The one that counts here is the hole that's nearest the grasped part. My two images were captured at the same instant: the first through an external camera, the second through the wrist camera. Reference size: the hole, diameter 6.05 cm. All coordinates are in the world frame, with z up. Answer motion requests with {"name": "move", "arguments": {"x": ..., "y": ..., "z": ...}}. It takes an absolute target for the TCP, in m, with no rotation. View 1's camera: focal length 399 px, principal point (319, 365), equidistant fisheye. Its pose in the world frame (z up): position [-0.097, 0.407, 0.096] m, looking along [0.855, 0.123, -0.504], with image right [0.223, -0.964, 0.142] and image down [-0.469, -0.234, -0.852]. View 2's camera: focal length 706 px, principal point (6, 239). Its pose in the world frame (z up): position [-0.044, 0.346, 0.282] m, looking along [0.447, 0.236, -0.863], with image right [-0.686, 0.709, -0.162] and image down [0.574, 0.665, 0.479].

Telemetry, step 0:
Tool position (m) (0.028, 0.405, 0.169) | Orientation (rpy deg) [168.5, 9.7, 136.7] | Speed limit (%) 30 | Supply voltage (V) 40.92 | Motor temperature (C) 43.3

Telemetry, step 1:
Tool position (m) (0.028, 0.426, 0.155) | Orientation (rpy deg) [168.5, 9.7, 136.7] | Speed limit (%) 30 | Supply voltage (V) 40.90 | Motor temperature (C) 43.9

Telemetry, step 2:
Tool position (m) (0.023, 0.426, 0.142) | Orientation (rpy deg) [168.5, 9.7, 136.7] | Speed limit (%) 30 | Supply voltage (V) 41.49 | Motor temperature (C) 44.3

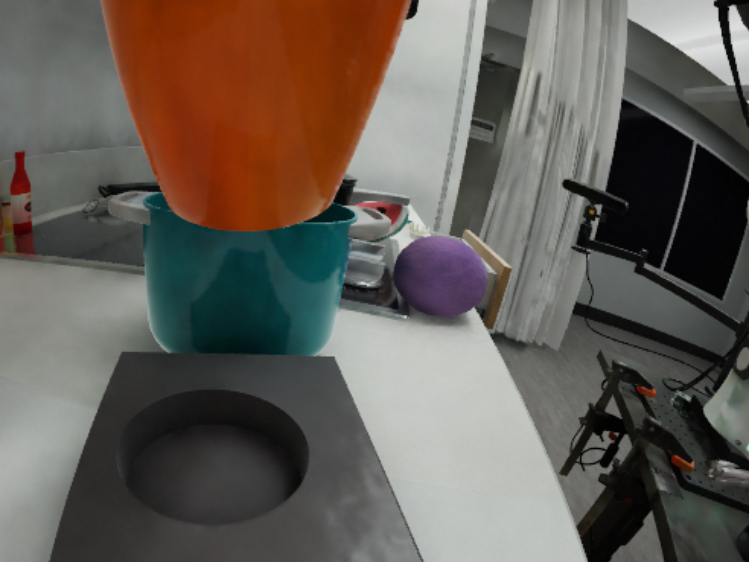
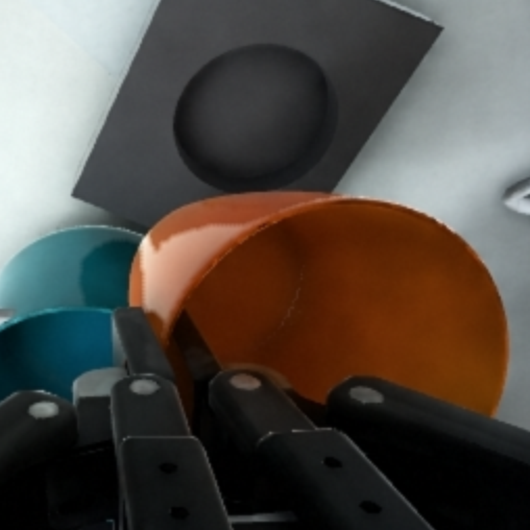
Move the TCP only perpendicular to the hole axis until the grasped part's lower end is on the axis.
{"name": "move", "arguments": {"x": -0.011, "y": 0.420, "z": 0.142}}

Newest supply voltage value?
41.49 V
